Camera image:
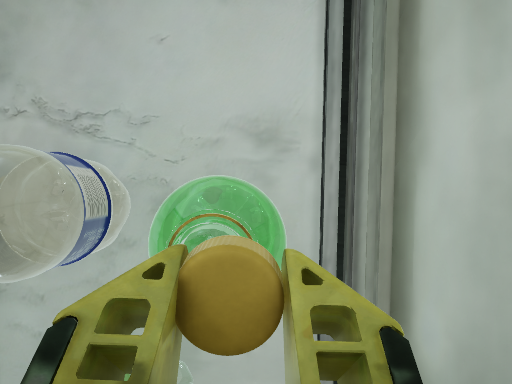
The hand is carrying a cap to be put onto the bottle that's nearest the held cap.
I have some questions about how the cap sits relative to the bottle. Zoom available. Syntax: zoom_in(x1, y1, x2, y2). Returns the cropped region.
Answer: zoom_in(150, 170, 350, 370)
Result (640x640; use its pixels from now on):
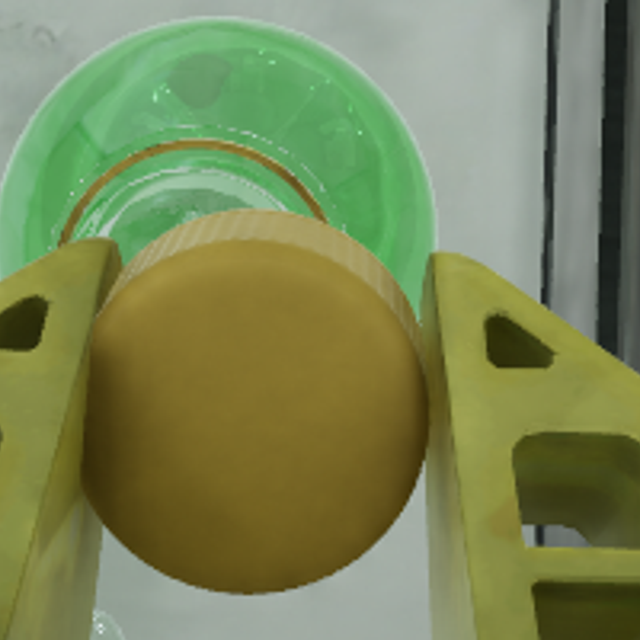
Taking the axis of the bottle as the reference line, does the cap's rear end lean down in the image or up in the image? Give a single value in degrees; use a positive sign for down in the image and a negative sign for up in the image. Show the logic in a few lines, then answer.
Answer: Leading end at (255, 376)
10 mm back along its center line: (248, 413)
If it were straight, that would be at (253, 401)
The difference has a component of 11.8 px down in the image
At about 12.3 px/mm, that's 11.8 / 12.3 = 1.0 mm
Its rear end leans asin(1.0 / 10) = 6° that way, so its leading end points up in the image
=> +6
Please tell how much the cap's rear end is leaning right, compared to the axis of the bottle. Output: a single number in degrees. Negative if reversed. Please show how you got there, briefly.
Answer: Leading end at (255, 376)
10 mm back along its center line: (248, 413)
If it were straight, that would be at (253, 401)
The difference has a component of 4.4 px left
At about 12.31 px/mm, that's 4.4 / 12.31 = 0.4 mm
Its rear end leans asin(0.4 / 10) = 2° that way, so its leading end points right
=> -2
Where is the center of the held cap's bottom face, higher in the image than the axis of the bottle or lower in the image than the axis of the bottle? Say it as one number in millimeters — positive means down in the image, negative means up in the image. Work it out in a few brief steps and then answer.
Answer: Leading end at (255, 376), bottle at (189, 300)
Gap along the axis ≈ 12.2 mm
Pushed straight on, it lands at (258, 351)
Its miss has a component of 51.1 px down in the image
Scale that way ≈ 10.44 px/mm
Offset = 51.1 / 10.44 = 4.9 mm
=> +4.9
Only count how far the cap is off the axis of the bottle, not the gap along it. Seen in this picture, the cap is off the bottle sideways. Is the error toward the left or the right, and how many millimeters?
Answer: Toward the right, 6.6 mm
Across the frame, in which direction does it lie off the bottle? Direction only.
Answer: right
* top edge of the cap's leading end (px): (255, 207)
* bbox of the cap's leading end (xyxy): [86, 208, 426, 541]
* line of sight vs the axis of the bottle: 9°
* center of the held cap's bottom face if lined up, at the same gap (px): (180, 321)
